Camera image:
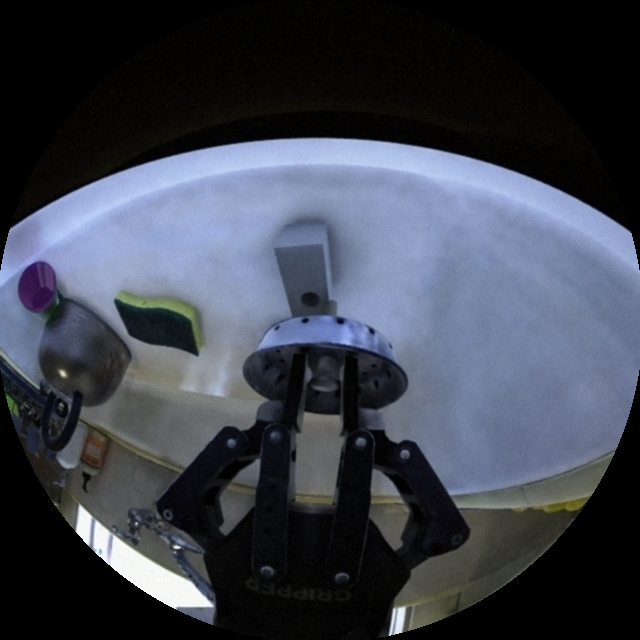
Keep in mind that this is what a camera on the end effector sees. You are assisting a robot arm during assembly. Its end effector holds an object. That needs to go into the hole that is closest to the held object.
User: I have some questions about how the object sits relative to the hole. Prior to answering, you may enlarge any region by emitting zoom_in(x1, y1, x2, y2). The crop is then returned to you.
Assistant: zoom_in(280, 260, 400, 380)
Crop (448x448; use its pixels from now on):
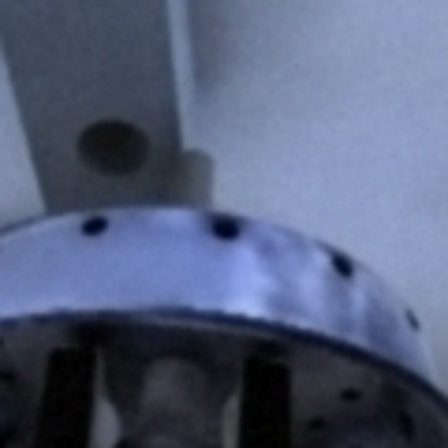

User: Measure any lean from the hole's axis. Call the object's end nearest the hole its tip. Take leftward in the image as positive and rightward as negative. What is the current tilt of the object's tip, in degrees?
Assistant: -2°

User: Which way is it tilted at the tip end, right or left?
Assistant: right

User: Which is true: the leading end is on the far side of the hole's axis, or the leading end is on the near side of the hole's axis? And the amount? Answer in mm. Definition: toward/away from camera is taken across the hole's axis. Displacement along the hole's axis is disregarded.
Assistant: 1.0 mm to the near side

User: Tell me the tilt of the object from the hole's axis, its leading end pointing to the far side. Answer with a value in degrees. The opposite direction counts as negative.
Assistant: -1
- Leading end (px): x=194, y=161
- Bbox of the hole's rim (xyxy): [76, 120, 151, 176]
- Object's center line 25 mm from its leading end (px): x=184, y=272
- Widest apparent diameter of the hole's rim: 76 px
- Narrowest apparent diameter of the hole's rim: 56 px
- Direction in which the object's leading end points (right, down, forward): [0.10, -0.75, 0.66]
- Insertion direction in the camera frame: [0.07, -0.73, 0.68]
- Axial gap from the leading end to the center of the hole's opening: 2.3 mm
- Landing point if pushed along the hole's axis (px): x=195, y=152
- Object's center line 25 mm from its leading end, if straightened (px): x=190, y=270
